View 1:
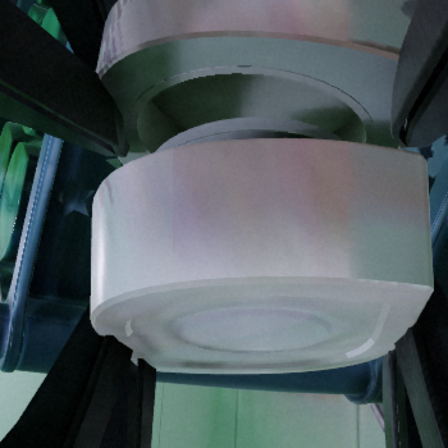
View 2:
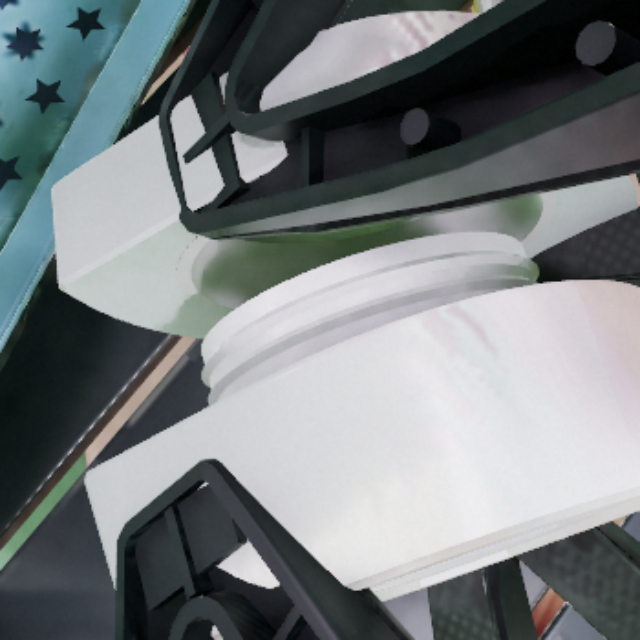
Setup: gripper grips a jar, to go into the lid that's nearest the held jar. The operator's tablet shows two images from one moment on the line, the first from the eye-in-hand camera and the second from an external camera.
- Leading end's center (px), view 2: (365, 305)
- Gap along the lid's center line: 5 mm

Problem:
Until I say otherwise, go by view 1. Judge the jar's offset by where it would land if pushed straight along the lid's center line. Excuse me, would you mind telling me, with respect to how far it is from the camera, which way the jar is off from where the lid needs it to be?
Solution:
Too far from the camera

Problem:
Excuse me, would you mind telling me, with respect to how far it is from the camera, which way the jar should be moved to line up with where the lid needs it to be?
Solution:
Nearer the camera

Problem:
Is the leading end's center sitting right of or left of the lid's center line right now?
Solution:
Right

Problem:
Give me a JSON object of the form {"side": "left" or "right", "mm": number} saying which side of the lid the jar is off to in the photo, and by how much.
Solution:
{"side": "right", "mm": 1}
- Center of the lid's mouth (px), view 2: (370, 250)
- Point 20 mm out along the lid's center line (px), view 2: (410, 432)
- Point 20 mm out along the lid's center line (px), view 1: (240, 255)
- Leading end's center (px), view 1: (252, 178)

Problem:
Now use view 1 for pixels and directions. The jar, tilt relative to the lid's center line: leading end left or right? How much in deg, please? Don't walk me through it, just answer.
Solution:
5° left

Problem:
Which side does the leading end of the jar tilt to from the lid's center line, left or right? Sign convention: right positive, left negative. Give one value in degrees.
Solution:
-5
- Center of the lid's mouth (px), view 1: (250, 142)
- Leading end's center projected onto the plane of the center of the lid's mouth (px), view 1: (254, 149)
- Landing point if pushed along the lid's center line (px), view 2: (355, 259)

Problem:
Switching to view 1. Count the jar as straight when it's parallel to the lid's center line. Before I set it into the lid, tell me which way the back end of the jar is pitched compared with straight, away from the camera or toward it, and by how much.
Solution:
Toward the camera by 4°
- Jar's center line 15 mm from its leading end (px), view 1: (253, 260)
